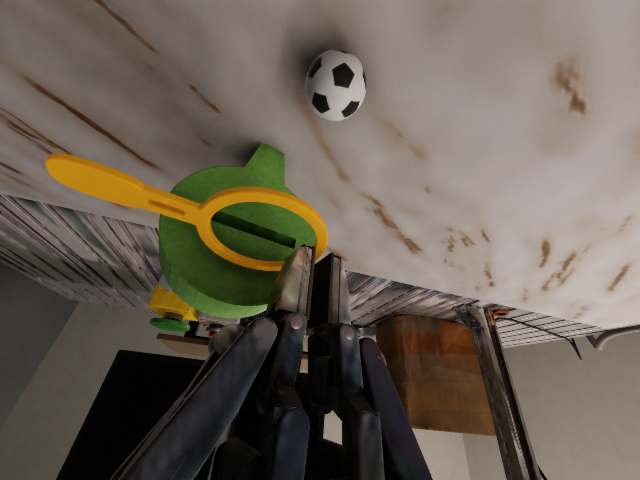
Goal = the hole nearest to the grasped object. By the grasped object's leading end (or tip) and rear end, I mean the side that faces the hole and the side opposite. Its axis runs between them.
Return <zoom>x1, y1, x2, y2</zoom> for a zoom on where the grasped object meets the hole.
<zoom>140, 170, 380, 410</zoom>
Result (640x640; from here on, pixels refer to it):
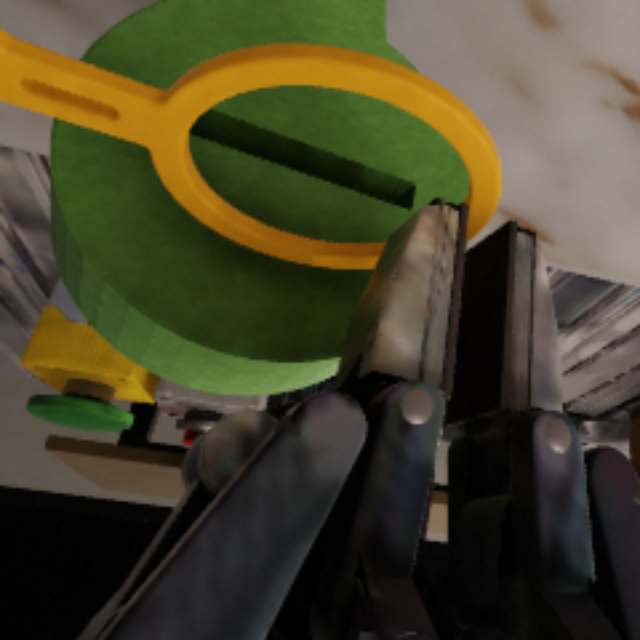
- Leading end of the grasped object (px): (282, 252)
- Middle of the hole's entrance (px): (294, 154)
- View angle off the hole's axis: 33 degrees
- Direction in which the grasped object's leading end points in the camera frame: [-0.50, 0.50, 0.71]
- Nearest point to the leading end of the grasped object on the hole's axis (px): (298, 148)
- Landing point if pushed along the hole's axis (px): (278, 257)
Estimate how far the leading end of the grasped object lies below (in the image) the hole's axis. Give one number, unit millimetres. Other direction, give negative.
26.2
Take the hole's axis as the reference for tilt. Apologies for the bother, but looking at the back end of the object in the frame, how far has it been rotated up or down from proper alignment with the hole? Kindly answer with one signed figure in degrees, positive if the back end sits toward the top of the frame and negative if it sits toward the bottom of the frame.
+5°
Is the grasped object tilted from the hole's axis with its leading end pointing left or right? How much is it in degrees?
1 degree left
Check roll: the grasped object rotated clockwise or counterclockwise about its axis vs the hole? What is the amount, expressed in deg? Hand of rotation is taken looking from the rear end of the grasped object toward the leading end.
1 degree counterclockwise
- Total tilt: 5 degrees
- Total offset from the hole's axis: 26.2 mm
